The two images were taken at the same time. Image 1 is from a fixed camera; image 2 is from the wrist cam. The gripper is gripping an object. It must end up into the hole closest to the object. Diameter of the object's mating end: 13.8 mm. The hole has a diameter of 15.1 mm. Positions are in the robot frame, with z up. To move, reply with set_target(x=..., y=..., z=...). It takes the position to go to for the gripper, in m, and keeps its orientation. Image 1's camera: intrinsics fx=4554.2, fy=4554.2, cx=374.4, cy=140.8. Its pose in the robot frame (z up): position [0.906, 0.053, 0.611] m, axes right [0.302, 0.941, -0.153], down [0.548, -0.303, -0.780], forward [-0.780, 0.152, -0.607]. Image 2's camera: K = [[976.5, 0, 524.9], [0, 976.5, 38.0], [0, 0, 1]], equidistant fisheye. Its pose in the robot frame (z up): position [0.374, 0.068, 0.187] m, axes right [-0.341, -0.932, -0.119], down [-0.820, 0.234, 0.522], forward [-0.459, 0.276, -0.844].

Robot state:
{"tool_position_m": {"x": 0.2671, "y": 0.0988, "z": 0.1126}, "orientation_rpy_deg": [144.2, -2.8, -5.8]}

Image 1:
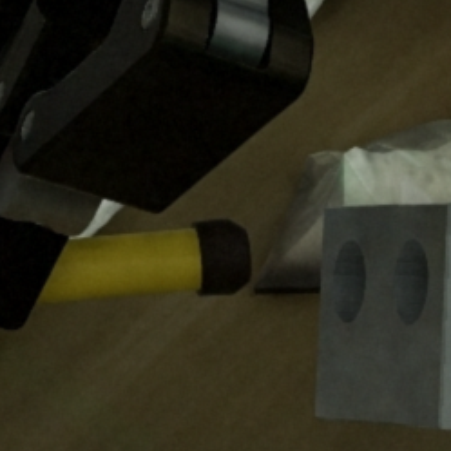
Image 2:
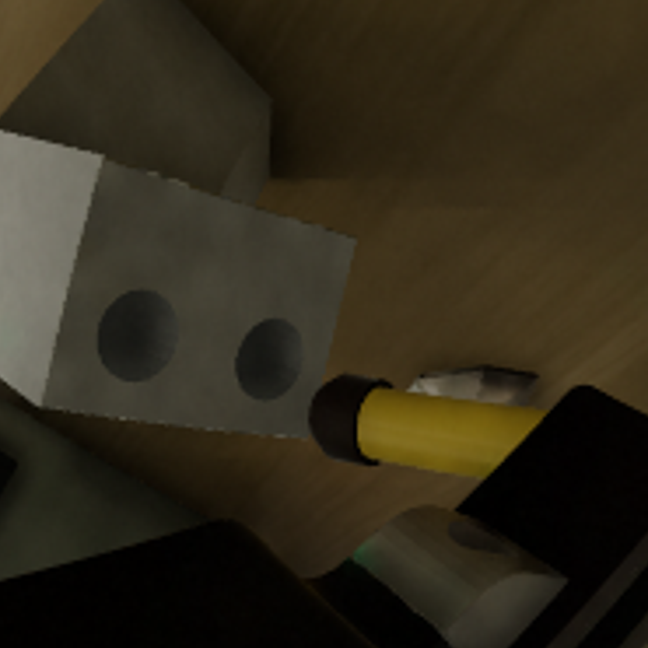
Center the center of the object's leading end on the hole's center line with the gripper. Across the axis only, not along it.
set_target(x=0.2644, y=0.0961, z=0.1068)
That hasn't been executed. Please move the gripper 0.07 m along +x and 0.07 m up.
set_target(x=0.3371, y=0.0988, z=0.1826)
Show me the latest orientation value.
[144.2, -2.8, -5.8]
